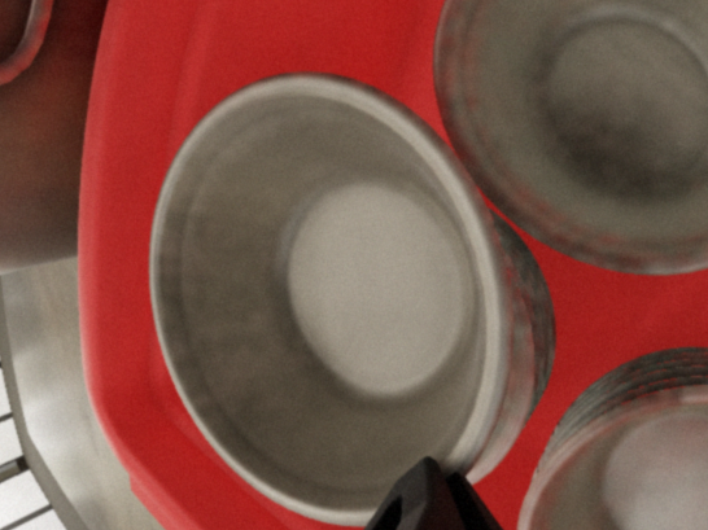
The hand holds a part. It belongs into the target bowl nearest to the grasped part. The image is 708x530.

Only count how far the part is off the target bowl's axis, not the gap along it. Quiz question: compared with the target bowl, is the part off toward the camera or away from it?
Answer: Toward it

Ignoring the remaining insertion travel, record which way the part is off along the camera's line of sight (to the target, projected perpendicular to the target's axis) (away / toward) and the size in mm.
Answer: Toward, 18 mm

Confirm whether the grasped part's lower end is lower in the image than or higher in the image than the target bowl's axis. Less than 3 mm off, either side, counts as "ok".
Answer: higher

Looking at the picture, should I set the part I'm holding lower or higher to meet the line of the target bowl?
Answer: lower

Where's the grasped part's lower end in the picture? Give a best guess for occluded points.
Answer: (367, 288)

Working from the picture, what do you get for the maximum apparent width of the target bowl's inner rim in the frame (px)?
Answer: 308

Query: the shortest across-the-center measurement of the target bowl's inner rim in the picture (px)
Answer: 249

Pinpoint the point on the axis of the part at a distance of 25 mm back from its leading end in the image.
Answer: (329, 299)

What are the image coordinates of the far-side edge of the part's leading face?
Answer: (296, 323)

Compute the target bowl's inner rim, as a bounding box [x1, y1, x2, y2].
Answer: [255, 193, 517, 490]

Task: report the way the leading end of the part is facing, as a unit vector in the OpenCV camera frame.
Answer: [0.57, -0.28, 0.78]

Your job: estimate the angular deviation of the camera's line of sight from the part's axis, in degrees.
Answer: 34

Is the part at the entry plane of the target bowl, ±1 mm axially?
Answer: no

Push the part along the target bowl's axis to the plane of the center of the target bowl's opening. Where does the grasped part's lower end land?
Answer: (373, 287)

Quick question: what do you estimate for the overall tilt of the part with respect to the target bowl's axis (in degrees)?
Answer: 1
